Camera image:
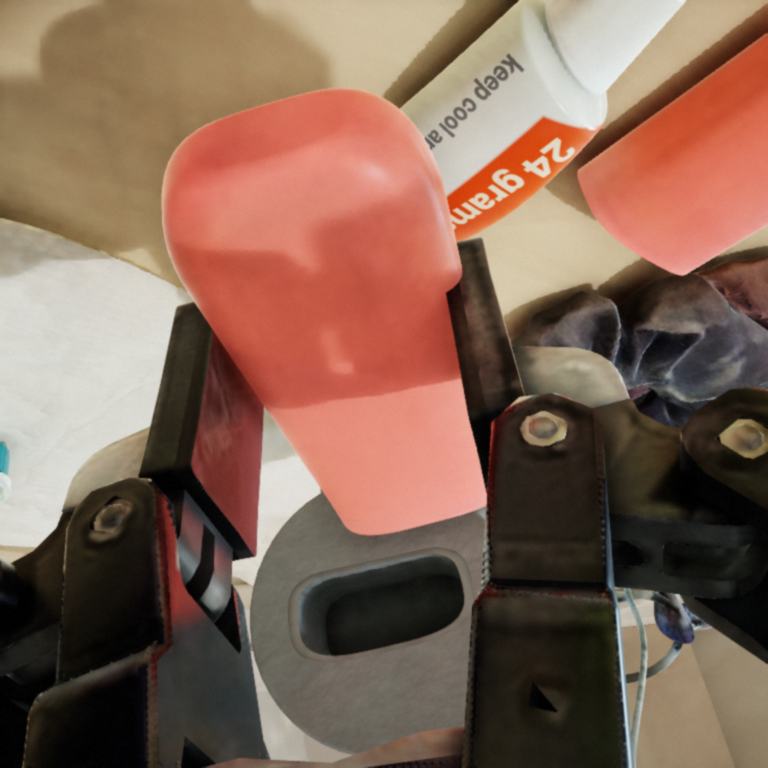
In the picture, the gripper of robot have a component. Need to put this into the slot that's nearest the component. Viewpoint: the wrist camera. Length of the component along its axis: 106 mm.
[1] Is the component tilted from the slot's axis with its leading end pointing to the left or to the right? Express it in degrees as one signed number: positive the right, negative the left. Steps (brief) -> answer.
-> Leading end at x=424, y=486
50 mm back along its center line: x=376, y=381
If it were straight, that would be at x=388, y=402
The difference has a component of 12.0 px to the left
At about 5.55 px/mm, that's 12.0 / 5.55 = 2.2 mm
Its rear end leans asin(2.2 / 50) = 3° that way, so its leading end points to the right
=> 3
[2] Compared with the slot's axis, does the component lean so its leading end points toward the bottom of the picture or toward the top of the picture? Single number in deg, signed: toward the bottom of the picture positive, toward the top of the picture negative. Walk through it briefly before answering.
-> Leading end at x=424, y=486
50 mm back along its center line: x=376, y=381
If it were straight, that would be at x=388, y=402
The difference has a component of 22.2 px toward the top of the picture
At about 5.11 px/mm, that's 22.2 / 5.11 = 4.3 mm
Its rear end leans asin(4.3 / 50) = 5° that way, so its leading end points toward the bottom of the picture
=> 5
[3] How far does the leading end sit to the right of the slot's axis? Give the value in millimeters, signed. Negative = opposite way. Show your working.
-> Leading end at x=424, y=486, slot at x=379, y=604
Gap along the axis ≈ 20.4 mm
Pushed straight in, it lands at x=433, y=509
Its miss has a component of 55.2 px to the right
Scale that way ≈ 3.85 px/mm
Offset = 55.2 / 3.85 = 14.3 mm
=> 14.3
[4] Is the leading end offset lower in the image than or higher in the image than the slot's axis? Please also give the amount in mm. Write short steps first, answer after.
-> Leading end at x=424, y=486, slot at x=379, y=604
Gap along the axis ≈ 20.4 mm
Pushed straight in, it lands at x=433, y=509
Its miss has a component of 93.4 px toward the top of the picture
Scale that way ≈ 3.91 px/mm
Offset = 93.4 / 3.91 = 23.9 mm
=> 23.9 mm higher
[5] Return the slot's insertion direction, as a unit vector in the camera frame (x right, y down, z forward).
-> [0.17, 0.42, 0.89]
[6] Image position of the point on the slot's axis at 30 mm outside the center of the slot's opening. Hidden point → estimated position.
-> x=354, y=583
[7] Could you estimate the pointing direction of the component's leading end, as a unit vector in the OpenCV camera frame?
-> [0.22, 0.49, 0.84]
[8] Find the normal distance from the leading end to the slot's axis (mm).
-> 27.8
